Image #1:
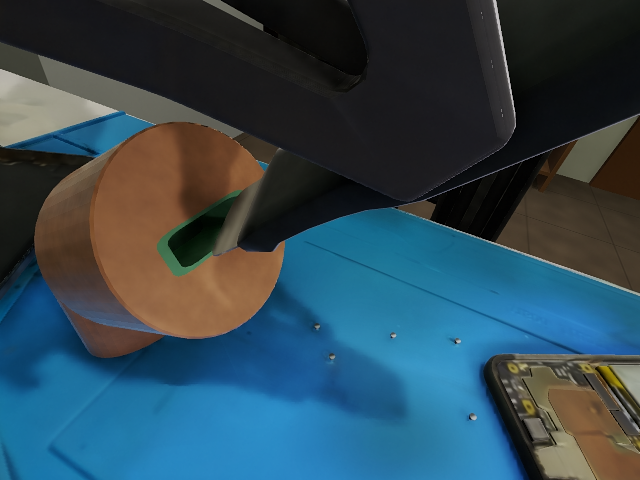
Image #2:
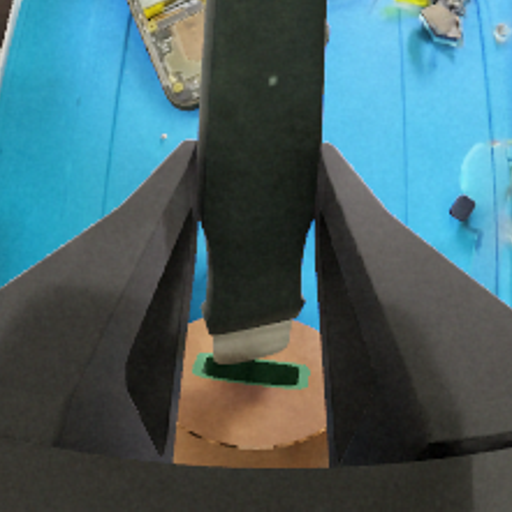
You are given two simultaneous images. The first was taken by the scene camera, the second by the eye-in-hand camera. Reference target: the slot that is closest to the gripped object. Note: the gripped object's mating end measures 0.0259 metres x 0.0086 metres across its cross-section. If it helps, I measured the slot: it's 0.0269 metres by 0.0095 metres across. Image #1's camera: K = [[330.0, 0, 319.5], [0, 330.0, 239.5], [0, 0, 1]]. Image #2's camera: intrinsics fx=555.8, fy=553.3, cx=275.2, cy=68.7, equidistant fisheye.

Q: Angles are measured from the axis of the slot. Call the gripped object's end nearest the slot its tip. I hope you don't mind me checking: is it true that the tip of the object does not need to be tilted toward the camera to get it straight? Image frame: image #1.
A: No
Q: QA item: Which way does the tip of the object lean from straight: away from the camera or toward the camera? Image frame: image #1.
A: The tip leans 5° away from the camera.
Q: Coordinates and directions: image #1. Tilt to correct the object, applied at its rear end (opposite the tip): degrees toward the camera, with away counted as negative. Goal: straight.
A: -5°
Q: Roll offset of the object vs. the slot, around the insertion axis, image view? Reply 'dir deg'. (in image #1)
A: ccw 26
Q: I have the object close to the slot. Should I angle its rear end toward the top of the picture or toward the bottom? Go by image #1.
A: Bottom
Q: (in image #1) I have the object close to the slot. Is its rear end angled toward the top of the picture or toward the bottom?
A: Top
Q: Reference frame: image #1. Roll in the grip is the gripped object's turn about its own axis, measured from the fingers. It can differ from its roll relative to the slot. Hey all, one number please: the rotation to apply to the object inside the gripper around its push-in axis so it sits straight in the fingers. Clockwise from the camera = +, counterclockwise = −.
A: 19°
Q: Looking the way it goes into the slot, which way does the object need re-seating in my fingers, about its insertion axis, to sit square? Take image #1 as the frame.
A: Clockwise
